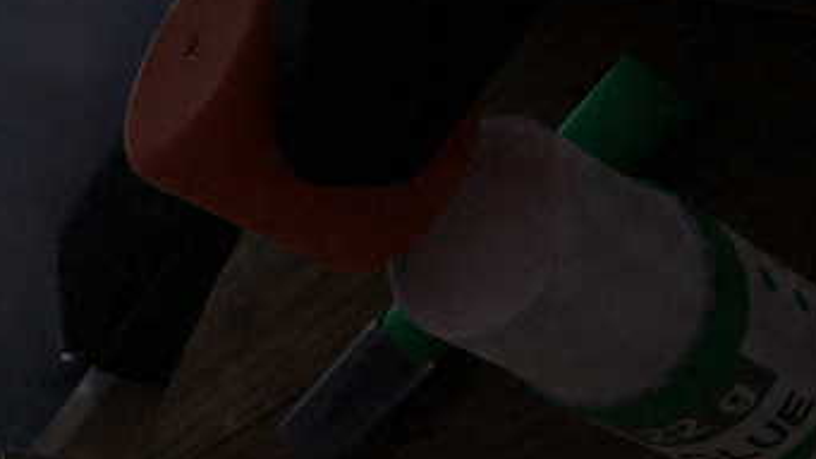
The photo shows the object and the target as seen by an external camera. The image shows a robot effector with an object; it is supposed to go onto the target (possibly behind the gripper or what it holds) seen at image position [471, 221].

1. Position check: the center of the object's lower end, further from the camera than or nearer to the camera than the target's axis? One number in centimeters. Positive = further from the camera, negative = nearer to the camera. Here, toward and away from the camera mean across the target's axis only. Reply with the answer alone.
0.7
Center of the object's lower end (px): [382, 150]
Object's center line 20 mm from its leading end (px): [220, 62]
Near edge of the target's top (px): [556, 270]
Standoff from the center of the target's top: 0.8 cm
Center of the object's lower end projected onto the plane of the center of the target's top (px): [437, 181]
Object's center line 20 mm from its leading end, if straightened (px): [222, 61]
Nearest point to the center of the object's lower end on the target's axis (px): [412, 189]
